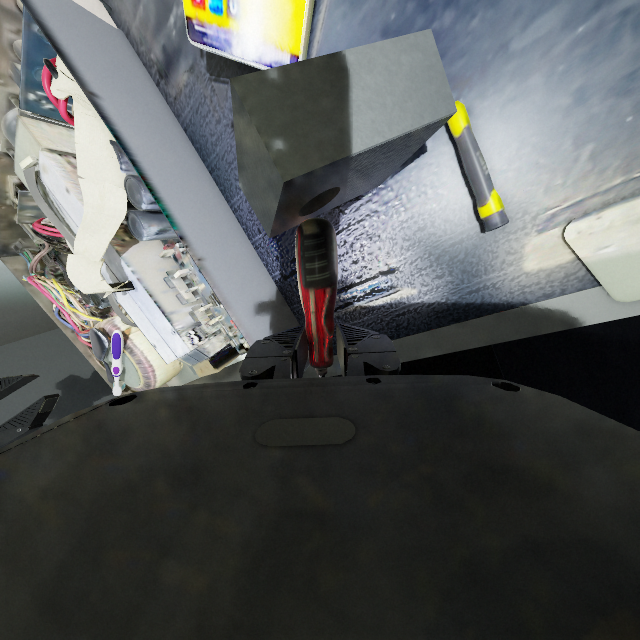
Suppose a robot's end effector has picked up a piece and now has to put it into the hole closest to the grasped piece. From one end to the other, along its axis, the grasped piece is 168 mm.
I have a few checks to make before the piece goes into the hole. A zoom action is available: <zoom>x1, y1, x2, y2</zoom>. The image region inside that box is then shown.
<zoom>210, 130, 460, 380</zoom>
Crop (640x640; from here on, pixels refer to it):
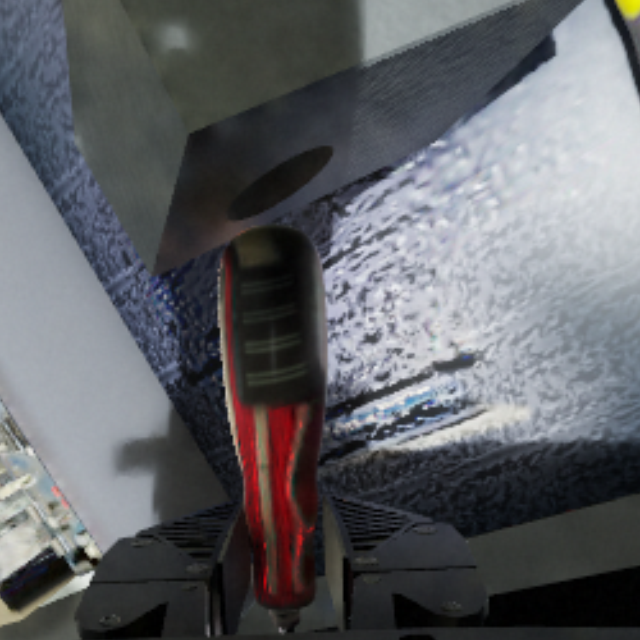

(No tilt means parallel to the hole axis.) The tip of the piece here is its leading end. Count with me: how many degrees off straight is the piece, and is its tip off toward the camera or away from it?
4 degrees, away from the camera.

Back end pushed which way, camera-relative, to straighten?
Away from the camera.

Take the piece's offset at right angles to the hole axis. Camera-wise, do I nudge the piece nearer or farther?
nearer

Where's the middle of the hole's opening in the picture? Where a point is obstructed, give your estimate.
(278, 186)

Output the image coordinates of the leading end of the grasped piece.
(269, 226)

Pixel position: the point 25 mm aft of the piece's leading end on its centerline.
(273, 316)

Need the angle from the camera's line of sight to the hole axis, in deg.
76

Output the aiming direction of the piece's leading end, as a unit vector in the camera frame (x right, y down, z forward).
[-0.05, -0.98, -0.21]

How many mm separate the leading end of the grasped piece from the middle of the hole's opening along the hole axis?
5.6 mm

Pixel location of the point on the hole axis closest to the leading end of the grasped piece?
(288, 206)

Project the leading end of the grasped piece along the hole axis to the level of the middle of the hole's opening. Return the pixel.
(259, 207)
